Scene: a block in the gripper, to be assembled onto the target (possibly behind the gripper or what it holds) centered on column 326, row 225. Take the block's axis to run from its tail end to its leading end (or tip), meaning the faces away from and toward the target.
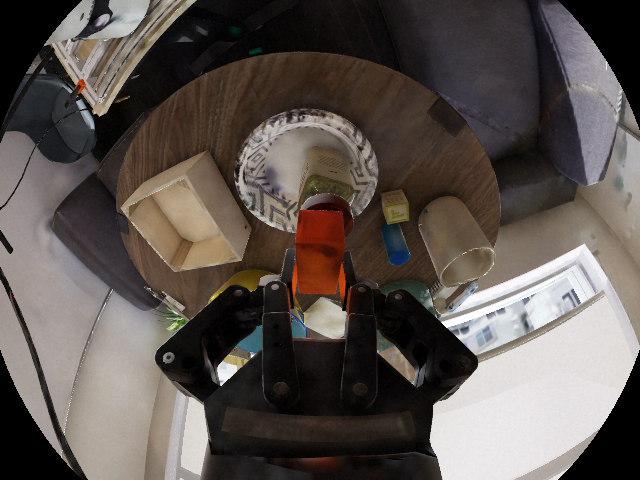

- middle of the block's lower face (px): (319, 239)
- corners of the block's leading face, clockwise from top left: (298, 208), (342, 210), (334, 263), (300, 262)
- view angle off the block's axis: 49°
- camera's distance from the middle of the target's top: 18.4 cm
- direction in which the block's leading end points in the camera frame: [0.01, -0.75, 0.66]
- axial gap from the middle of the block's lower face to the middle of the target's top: 1.69 cm
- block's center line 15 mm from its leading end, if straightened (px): (319, 255)
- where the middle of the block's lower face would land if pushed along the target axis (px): (319, 225)
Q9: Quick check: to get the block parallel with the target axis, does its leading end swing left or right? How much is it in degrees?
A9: 1° left
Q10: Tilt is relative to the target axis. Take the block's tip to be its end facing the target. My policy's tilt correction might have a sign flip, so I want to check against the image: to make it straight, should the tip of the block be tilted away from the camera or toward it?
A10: The tip should be tilted away from the camera.
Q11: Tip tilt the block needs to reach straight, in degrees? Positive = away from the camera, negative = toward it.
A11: +5°
